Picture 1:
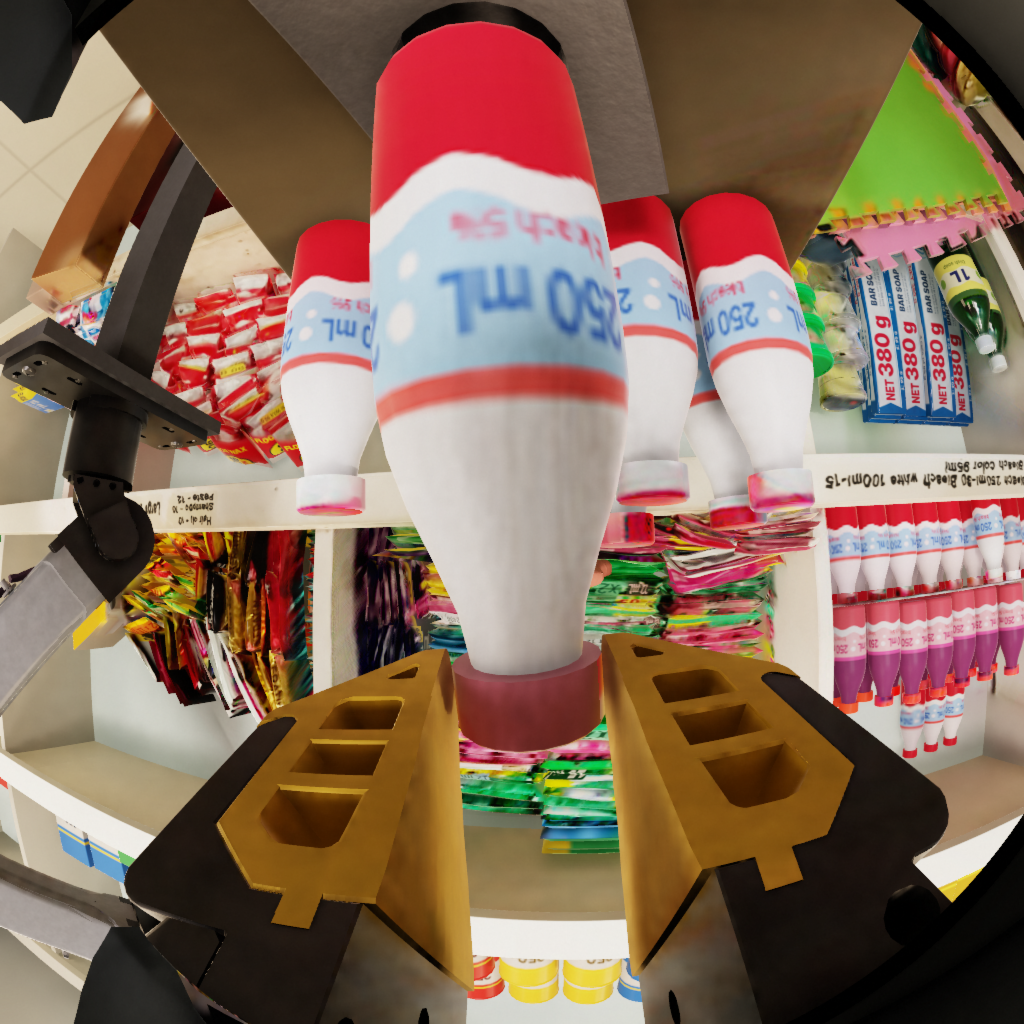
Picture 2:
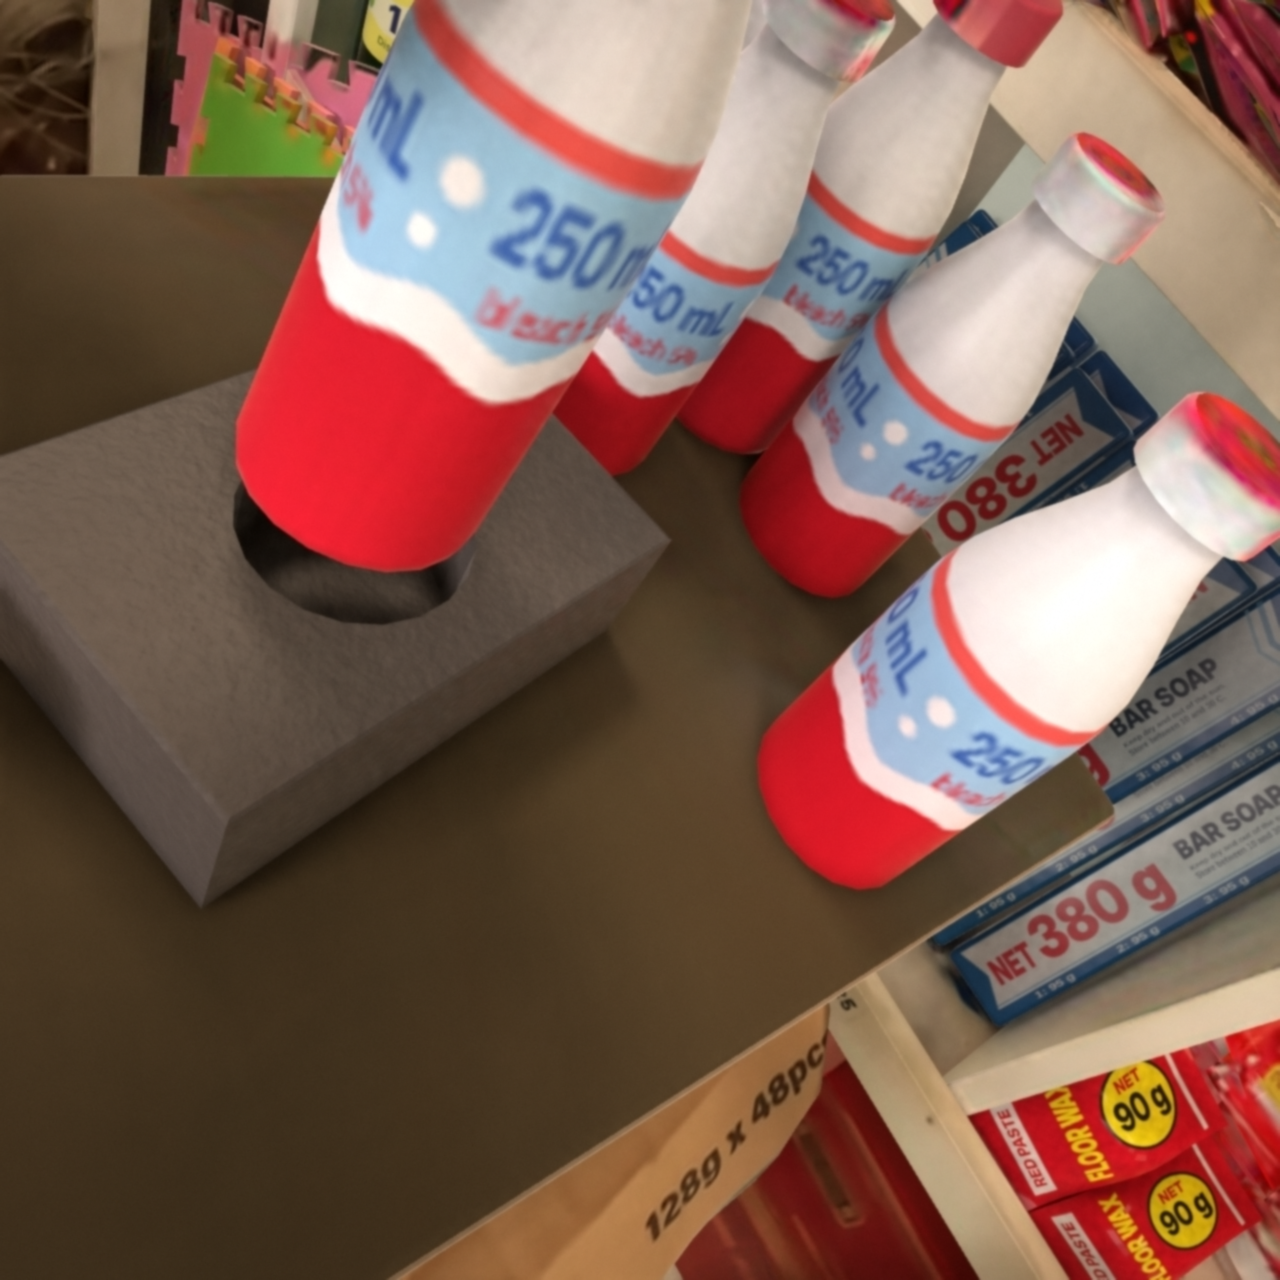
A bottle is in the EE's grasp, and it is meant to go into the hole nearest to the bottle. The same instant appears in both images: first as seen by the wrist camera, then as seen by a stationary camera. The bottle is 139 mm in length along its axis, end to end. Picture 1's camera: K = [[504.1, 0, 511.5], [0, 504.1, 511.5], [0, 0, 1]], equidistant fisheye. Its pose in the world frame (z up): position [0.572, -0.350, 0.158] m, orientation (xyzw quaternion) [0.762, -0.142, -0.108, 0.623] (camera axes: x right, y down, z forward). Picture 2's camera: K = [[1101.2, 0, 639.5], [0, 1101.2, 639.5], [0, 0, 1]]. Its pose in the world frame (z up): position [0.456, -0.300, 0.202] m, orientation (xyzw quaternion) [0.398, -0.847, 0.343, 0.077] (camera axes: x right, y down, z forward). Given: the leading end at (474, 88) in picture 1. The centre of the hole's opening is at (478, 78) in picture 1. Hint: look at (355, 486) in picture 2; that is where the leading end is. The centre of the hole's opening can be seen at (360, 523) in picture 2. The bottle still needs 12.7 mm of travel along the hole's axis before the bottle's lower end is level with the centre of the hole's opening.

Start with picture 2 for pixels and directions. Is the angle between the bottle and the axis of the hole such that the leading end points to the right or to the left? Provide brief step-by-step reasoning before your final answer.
Leading end at (355, 486)
50 mm back along its center line: (470, 265)
If it were straight, that would be at (425, 278)
The difference has a component of 39.8 px to the right
At about 6.76 px/mm, that's 39.8 / 6.76 = 5.9 mm
Its back end leans asin(5.9 / 50) = 7° that way, so its leading end points to the left
Final answer: left
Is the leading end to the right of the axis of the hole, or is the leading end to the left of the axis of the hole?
left
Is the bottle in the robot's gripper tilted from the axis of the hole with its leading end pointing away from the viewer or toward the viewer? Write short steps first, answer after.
Leading end at (355, 486)
50 mm back along its center line: (470, 265)
If it were straight, that would be at (425, 278)
The difference has a component of 34.8 px away from the viewer
At about 4.08 px/mm, that's 34.8 / 4.08 = 8.5 mm
Its back end leans asin(8.5 / 50) = 10° that way, so its leading end points toward the viewer
Final answer: toward
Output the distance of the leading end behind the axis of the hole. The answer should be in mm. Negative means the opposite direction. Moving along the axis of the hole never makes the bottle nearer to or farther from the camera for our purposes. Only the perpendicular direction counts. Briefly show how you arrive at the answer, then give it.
Picture 2: leading end at (355, 486), hole at (360, 523)
Picture 1: leading end at (474, 88), hole at (478, 78)
Let g be the gap along the axis, d the offset away from picture 2's camera, and s the offset to the right in picture 2
s ≈ -2.9 mm
In picture 2 it looks 6.1 mm out along the axis: 0.64 g + 0.77 d + 0.01 s = 6.1
In picture 1 it looks -0.9 mm across the axis (right is positive): 0.89 d - 0.45 s = -0.9
Solving: g = 12.6 mm, d = -2.5 mm
Final answer: -2.5
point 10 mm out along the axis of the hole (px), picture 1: (477, 95)
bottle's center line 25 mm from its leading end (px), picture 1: (480, 160)
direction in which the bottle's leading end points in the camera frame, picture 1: [-0.09, -1.00, 0.01]
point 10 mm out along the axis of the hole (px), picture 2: (371, 491)
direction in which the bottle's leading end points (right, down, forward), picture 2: [-0.52, 0.61, 0.60]
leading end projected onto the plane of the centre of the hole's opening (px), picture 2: (341, 527)
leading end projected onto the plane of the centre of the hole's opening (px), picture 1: (476, 66)
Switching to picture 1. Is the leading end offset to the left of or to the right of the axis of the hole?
left
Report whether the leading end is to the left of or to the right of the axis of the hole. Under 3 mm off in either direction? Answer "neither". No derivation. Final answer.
neither
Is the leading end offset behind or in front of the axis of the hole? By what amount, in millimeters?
in front, 3.7 mm
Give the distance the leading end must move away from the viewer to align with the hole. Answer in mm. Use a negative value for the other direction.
+3.7
